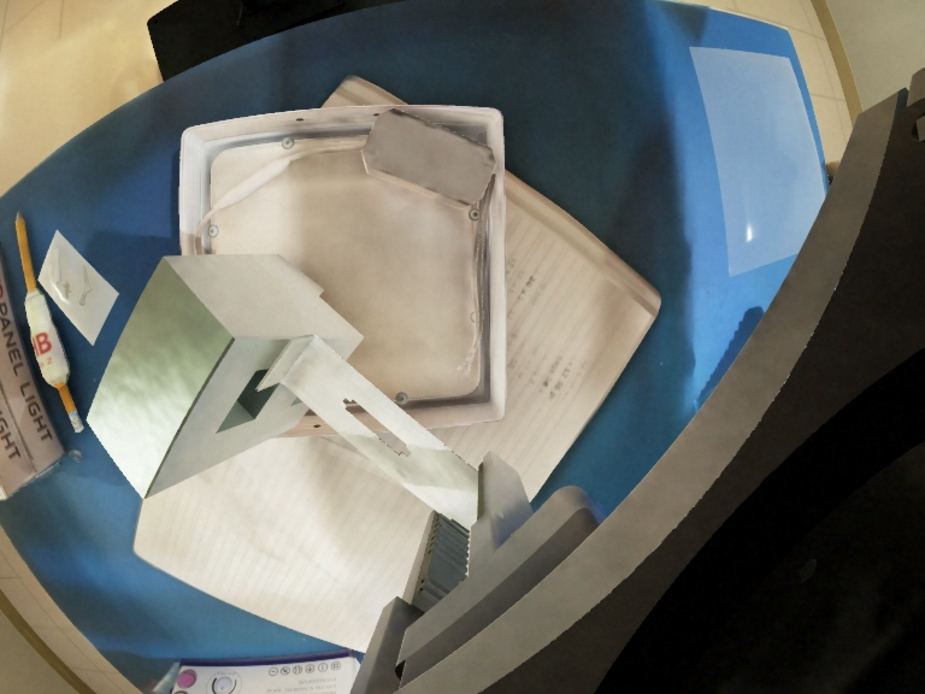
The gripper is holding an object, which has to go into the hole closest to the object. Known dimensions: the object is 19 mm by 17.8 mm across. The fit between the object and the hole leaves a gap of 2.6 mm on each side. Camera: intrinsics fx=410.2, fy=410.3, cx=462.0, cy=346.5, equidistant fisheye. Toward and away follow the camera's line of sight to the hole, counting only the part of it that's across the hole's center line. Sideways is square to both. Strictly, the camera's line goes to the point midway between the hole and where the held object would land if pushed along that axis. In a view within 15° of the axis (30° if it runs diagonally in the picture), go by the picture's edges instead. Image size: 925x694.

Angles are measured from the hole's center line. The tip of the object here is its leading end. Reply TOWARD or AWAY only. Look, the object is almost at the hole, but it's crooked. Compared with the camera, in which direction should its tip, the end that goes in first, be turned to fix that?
AWAY

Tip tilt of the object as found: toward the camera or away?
As found, the tip is tilted 5° toward the camera.

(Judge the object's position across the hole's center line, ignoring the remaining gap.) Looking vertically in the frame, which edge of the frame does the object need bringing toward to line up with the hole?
The bottom edge

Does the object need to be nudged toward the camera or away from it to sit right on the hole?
Away from it

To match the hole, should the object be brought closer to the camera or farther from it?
Farther
